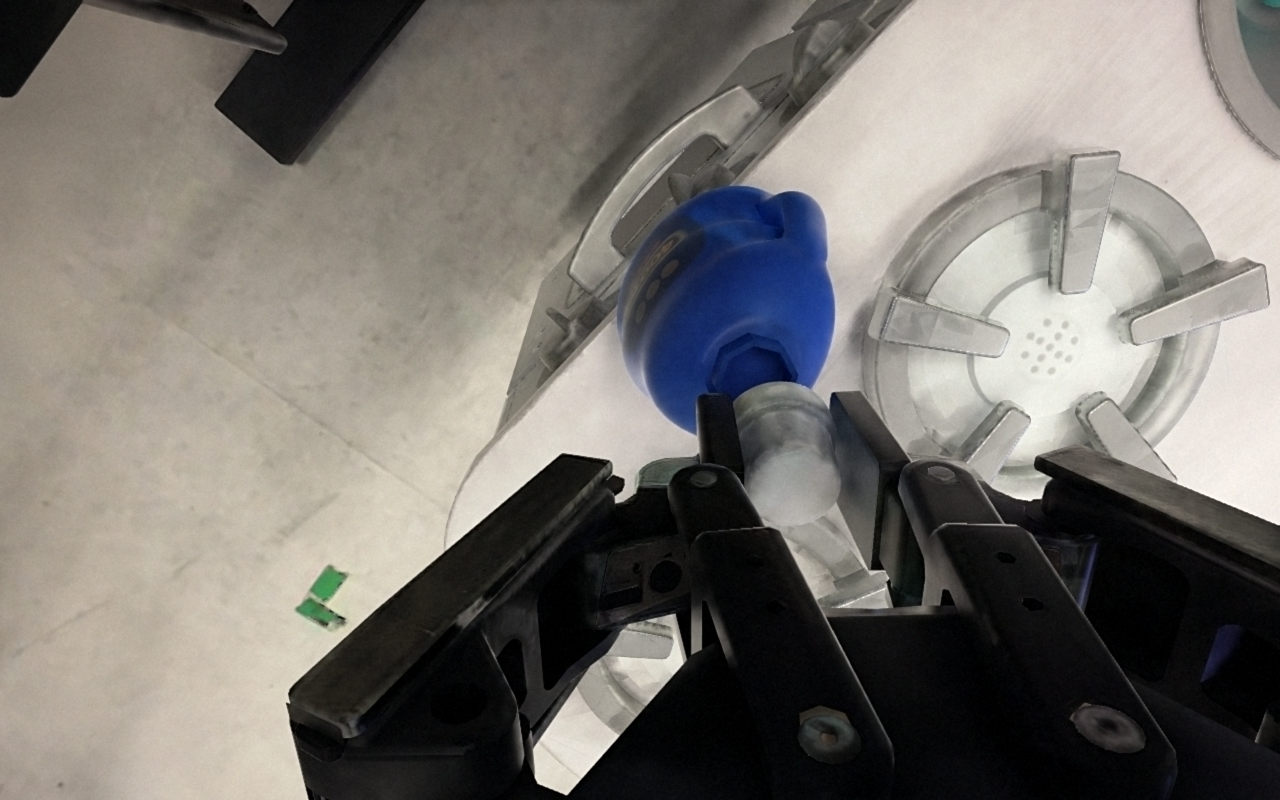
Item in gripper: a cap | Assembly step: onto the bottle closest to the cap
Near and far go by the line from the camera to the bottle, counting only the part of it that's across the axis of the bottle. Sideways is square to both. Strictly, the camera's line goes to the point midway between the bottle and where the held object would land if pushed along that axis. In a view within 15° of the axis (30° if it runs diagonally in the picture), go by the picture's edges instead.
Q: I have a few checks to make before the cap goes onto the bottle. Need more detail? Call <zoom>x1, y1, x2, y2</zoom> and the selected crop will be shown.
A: <zoom>650, 260, 880, 490</zoom>
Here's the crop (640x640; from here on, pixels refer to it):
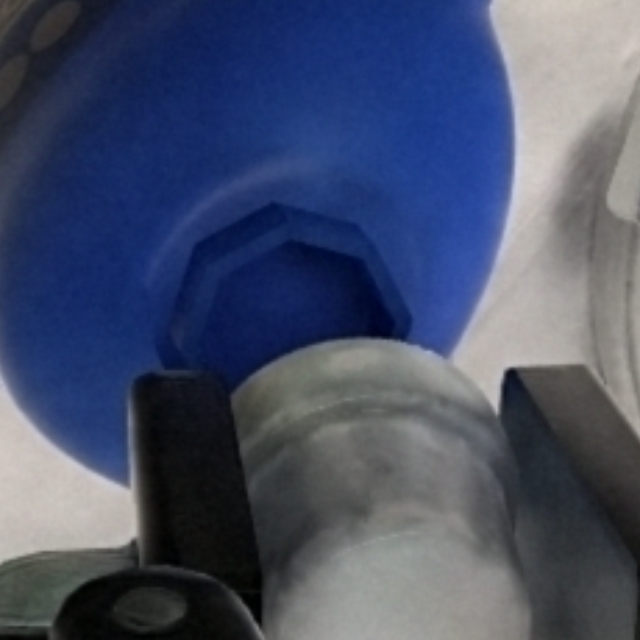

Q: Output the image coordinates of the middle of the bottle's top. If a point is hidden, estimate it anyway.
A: (296, 336)

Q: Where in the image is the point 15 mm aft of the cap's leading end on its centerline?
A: (381, 572)

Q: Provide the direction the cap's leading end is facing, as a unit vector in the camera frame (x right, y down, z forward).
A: [0.00, -0.47, 0.88]

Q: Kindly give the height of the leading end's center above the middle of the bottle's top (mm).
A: 10

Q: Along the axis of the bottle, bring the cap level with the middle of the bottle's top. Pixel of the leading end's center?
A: (322, 425)

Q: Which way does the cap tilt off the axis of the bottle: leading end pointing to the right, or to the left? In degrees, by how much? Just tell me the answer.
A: 7 degrees right

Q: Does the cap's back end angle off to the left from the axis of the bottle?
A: yes

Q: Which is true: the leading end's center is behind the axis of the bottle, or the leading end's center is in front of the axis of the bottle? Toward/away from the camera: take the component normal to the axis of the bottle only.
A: behind

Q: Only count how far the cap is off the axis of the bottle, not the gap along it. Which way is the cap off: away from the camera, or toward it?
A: away

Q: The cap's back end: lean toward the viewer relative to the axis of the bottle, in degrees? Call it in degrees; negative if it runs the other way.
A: -5

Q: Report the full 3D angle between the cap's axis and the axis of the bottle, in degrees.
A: 9
